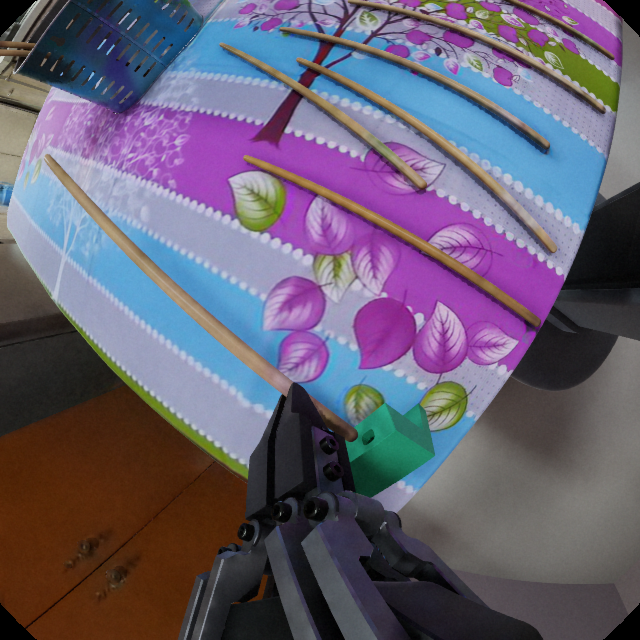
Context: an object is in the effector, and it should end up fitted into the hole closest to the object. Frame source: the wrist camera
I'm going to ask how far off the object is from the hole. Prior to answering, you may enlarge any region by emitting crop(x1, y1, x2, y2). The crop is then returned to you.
crop(300, 380, 400, 480)
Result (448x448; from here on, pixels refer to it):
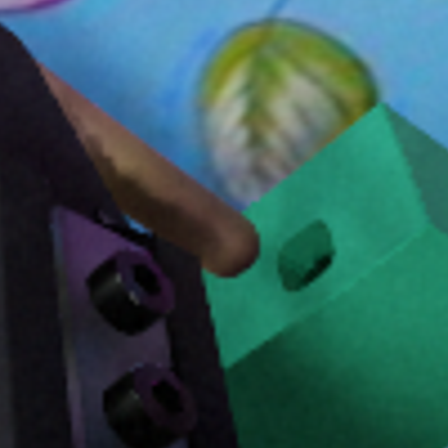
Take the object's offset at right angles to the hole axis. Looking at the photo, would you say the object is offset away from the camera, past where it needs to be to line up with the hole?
Yes
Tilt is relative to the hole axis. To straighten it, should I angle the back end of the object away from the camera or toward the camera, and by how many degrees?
Toward the camera, 11 degrees
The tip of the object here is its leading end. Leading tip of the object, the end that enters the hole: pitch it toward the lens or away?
Away
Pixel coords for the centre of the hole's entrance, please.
(305, 256)
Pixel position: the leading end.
(249, 260)
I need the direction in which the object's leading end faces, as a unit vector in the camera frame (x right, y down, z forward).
[0.75, 0.64, 0.13]
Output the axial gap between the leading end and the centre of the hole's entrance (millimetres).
4.5
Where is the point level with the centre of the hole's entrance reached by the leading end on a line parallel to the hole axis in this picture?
(277, 276)
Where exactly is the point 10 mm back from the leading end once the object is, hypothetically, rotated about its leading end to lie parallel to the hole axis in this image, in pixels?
(183, 220)
